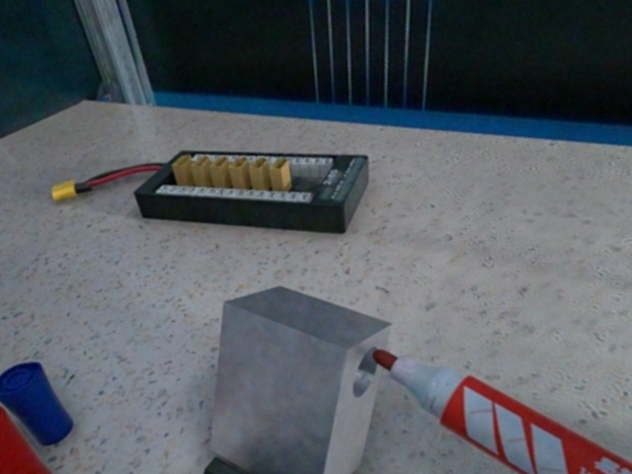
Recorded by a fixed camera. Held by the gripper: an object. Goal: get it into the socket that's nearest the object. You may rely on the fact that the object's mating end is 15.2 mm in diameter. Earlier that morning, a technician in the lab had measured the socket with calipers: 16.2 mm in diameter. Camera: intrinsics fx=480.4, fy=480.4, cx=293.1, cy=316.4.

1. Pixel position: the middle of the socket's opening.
(366, 372)
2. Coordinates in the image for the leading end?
(373, 352)
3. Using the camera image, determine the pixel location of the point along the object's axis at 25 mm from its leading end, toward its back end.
(451, 397)
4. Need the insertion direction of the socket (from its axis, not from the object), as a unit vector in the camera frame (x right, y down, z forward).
[-0.82, -0.30, 0.49]
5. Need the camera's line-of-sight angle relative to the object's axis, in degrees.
67.1°
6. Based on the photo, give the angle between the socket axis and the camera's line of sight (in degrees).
71.1°
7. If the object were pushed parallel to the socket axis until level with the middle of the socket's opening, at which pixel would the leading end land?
(368, 350)
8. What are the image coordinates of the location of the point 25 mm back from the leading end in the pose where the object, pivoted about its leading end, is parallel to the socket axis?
(458, 384)
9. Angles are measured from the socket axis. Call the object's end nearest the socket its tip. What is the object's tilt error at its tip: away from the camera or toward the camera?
The tip is off by 4.0° away from the camera.
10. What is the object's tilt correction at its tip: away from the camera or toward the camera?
The tip needs 4.0° toward the camera.
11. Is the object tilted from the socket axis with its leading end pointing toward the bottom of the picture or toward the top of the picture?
up
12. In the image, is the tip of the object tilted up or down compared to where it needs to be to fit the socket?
up
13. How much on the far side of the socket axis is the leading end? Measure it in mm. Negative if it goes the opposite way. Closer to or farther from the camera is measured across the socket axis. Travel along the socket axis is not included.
-4.6
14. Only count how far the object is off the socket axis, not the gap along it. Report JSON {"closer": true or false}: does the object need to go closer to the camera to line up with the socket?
{"closer": false}
